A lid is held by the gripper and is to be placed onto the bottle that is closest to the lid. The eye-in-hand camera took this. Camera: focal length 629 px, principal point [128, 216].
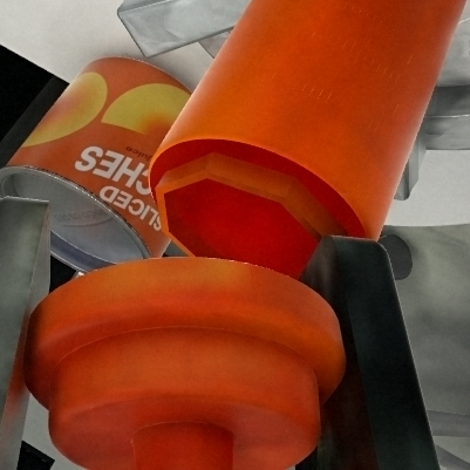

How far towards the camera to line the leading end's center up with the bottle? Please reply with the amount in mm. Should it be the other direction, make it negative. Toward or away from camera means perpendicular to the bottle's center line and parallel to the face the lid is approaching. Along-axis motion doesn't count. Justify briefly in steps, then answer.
Leading end at [180, 341], bottle at [240, 241]
Gap along the axis ≈ 22.5 mm
Pushed straight on, it lands at [256, 198]
Its miss has a component of 45.1 px towards the camera
Scale that way ≈ 3.8 px/mm
Offset = 45.1 / 3.8 = 11.9 mm
Answer: -11.9

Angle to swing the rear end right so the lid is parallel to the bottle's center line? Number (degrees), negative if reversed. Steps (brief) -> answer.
Leading end at [180, 341]
10 mm back along its center line: [180, 427]
If it were straight, that would be at [139, 419]
The difference has a component of 39.9 px right
At about 9.54 px/mm, that's 39.9 / 9.54 = 4.2 mm
Its rear end leans asin(4.2 / 10) = 25° that way, so its leading end points left
Answer: -25

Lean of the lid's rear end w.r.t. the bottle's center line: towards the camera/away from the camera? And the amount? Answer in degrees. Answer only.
towards, 11°
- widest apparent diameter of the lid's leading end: 311 px
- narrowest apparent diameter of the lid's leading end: 147 px
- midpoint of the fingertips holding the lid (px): [179, 260]
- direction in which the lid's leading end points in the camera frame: [0.05, -0.78, 0.62]
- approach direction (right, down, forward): [0.48, -0.75, 0.45]
